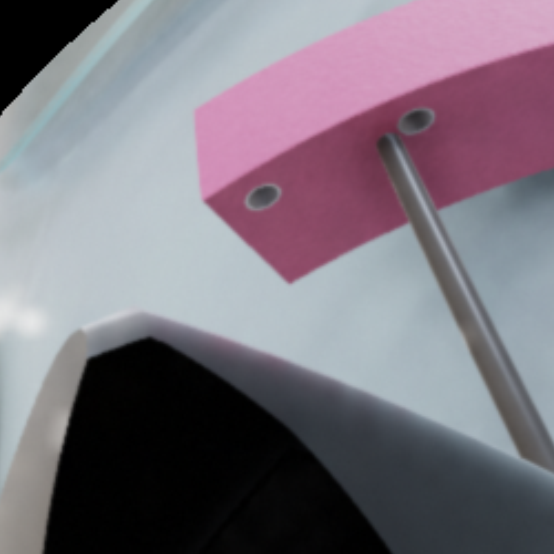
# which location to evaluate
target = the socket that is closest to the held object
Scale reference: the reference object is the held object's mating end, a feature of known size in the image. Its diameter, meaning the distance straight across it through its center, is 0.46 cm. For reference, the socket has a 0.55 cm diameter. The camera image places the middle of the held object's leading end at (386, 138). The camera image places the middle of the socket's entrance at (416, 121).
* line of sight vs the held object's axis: 48.3°
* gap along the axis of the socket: 0.8 mm
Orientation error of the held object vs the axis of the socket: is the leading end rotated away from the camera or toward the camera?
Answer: toward
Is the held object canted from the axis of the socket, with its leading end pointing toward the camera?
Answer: yes
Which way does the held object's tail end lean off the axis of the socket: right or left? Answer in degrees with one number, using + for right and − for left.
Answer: 5.0
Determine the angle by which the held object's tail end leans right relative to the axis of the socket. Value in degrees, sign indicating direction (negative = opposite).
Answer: 5.0
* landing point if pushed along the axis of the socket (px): (385, 136)
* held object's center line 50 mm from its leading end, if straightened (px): (459, 358)
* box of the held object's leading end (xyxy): [374, 129, 398, 147]
